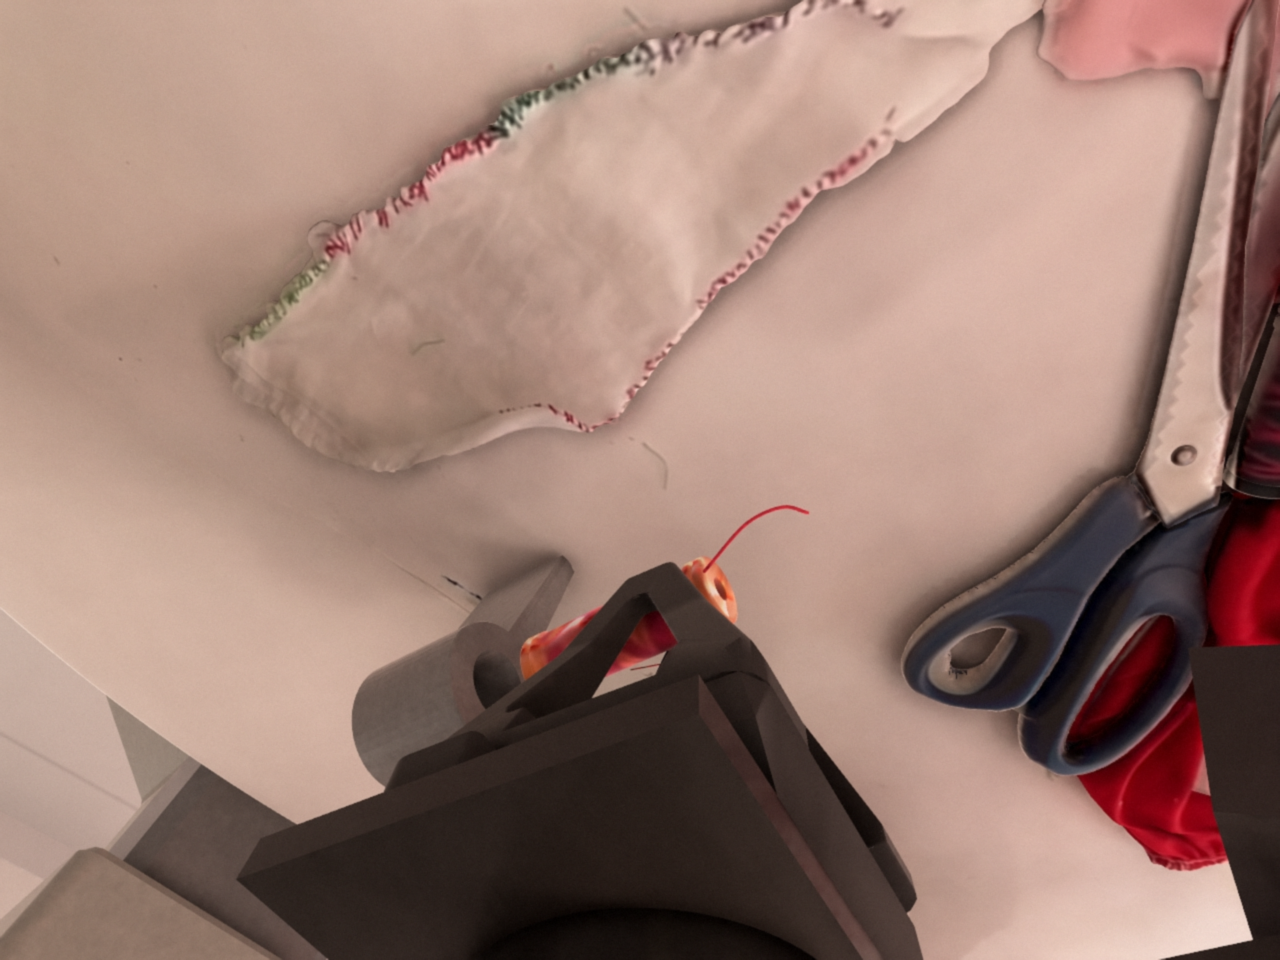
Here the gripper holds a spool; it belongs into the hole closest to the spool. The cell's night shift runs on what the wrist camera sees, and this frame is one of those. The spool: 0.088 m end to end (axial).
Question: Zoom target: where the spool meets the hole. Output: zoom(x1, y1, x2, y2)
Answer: zoom(450, 500, 760, 810)
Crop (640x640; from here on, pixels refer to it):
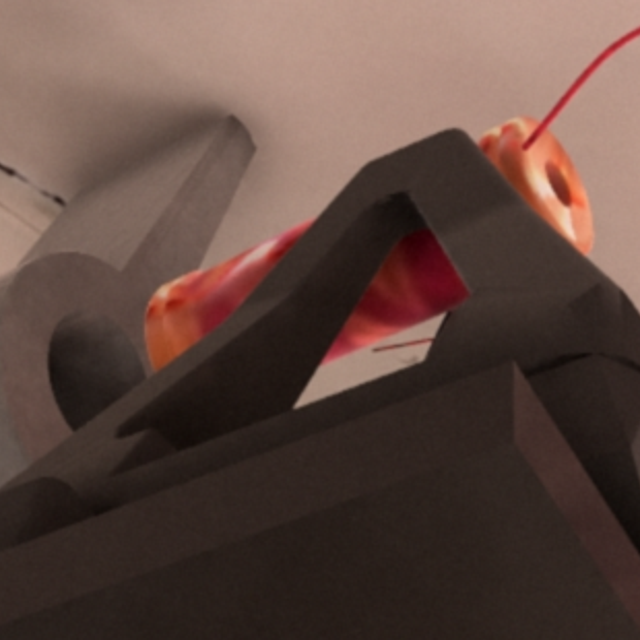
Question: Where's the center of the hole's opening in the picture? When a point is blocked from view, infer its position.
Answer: (101, 382)
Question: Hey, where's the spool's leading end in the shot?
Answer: (185, 351)
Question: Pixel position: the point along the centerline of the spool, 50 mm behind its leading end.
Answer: (493, 212)
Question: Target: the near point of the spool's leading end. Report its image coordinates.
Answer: (147, 368)
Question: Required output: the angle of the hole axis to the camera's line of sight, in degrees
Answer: 52 deg
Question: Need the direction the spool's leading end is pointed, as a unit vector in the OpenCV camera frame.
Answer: [-0.82, 0.44, 0.36]
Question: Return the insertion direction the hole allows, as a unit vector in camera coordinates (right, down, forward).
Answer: [-0.82, 0.43, 0.36]
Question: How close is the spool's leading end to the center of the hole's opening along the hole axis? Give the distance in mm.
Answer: 12 mm
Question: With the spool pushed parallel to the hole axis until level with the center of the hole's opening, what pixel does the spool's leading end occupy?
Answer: (119, 380)
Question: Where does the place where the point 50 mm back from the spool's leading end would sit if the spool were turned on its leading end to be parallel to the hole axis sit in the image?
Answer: (493, 216)
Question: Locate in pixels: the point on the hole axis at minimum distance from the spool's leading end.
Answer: (168, 352)
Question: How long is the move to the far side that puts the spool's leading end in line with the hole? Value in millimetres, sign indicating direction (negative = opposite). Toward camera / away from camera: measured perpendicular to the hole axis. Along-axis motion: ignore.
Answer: -4
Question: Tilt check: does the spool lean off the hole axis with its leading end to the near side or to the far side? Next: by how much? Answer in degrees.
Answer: 0 deg
